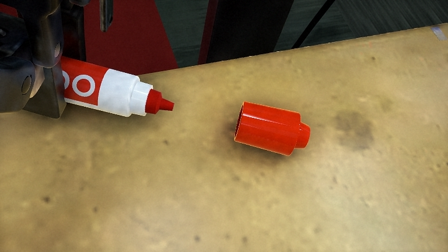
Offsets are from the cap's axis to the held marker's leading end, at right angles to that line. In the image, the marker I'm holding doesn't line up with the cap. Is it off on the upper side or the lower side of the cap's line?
lower
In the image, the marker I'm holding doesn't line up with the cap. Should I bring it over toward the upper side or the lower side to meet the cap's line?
upper
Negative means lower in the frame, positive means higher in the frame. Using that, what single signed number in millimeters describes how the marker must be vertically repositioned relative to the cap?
+0.7 mm
